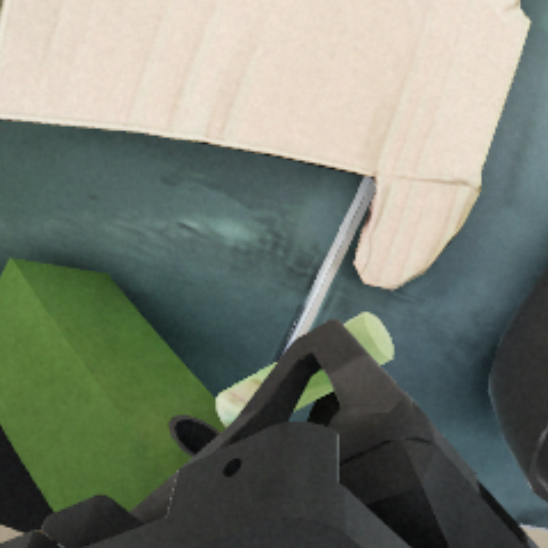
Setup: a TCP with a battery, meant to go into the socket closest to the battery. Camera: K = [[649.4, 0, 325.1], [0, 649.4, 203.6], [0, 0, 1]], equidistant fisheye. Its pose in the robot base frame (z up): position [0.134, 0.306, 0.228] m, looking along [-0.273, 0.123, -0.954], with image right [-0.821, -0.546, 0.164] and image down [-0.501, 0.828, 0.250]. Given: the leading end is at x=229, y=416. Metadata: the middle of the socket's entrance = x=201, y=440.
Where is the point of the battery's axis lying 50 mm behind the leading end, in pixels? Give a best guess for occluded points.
x=382, y=333
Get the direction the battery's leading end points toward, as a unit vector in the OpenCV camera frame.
[-0.82, 0.53, 0.22]
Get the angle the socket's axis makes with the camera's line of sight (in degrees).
60 degrees
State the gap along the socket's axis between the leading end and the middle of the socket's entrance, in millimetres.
9.6 mm
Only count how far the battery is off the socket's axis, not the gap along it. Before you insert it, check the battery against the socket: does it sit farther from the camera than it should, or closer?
Farther
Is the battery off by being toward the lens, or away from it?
Away from the lens, 3.7 mm.
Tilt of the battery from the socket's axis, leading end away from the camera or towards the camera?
Away
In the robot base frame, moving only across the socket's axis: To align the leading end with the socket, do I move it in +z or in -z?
+z
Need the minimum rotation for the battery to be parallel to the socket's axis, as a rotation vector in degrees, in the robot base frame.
[13, 0, 21]
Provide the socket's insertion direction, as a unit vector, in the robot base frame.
[0.00, 1.00, 0.00]
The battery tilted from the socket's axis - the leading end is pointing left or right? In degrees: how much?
Left, 24 degrees
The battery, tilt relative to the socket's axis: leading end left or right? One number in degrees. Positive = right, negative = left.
-24
